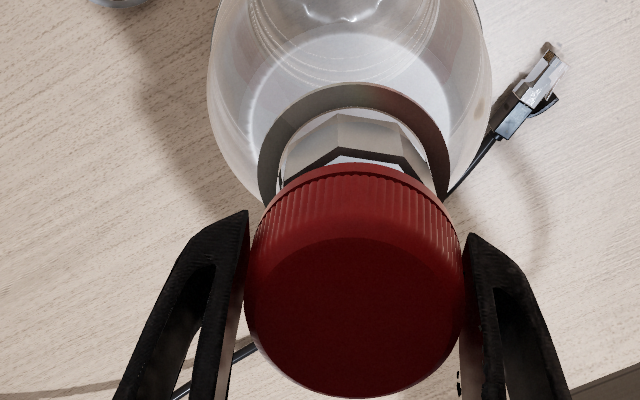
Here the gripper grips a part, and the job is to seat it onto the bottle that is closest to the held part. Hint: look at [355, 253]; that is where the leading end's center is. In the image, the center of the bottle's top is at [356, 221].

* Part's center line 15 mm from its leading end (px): [353, 313]
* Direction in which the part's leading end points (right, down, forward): [0.07, -0.47, 0.88]
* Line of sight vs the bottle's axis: 29°
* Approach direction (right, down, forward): [0.01, -0.47, 0.89]
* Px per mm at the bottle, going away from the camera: 5.7
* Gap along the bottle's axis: 4.1 mm
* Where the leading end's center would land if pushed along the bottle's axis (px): [355, 239]
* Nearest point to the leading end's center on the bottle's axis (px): [357, 234]
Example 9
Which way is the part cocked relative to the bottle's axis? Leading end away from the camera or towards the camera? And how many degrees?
0°
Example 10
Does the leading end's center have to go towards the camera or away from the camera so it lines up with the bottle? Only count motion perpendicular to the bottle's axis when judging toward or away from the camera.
Towards
